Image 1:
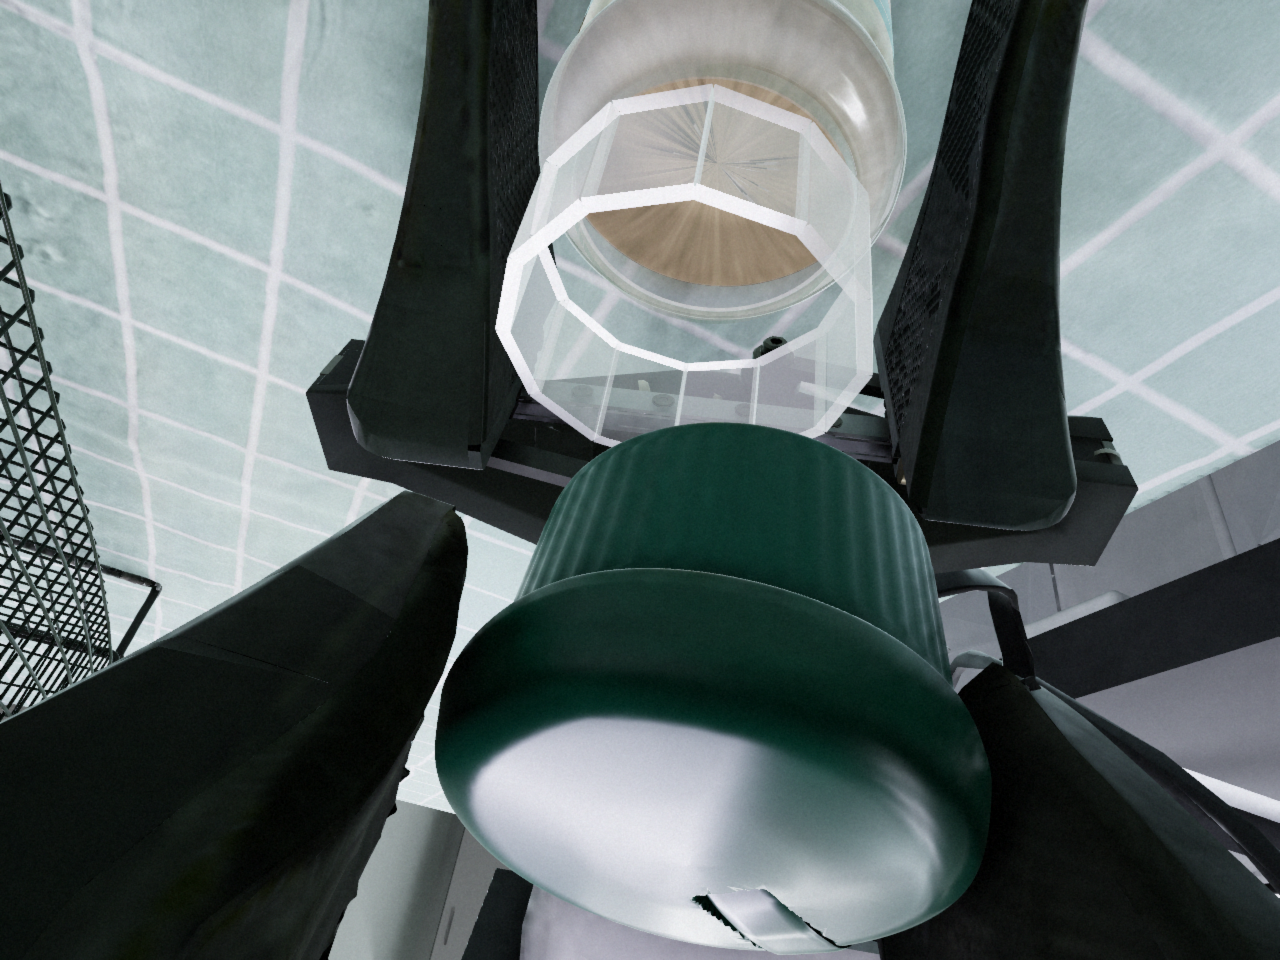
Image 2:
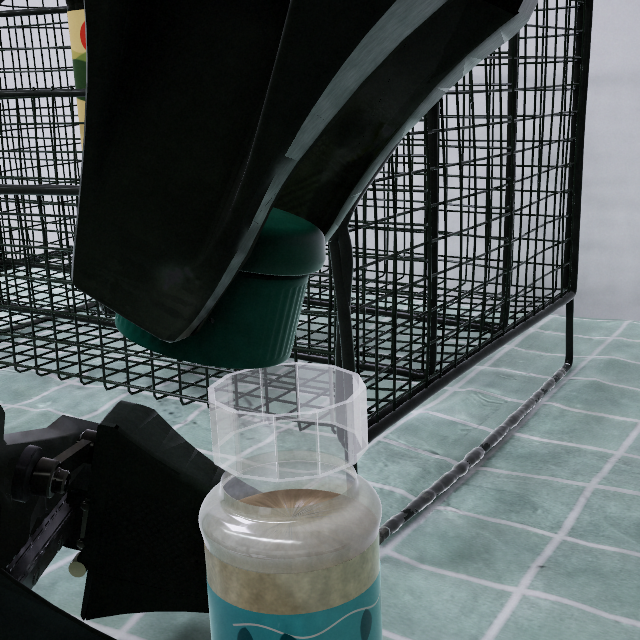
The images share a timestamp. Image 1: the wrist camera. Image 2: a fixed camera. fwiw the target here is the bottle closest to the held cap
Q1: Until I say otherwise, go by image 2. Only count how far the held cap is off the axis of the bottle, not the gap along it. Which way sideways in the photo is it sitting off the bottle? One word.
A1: left

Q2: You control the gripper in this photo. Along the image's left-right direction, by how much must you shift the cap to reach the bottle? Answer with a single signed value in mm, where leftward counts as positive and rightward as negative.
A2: -15.0 mm

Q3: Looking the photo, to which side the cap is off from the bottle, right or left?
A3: Left

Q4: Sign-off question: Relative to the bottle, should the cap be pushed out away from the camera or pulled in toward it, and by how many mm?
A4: Out away from the camera, 3.8 mm

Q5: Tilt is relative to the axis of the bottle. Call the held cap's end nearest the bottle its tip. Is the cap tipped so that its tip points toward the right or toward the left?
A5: Its tip points toward the left.
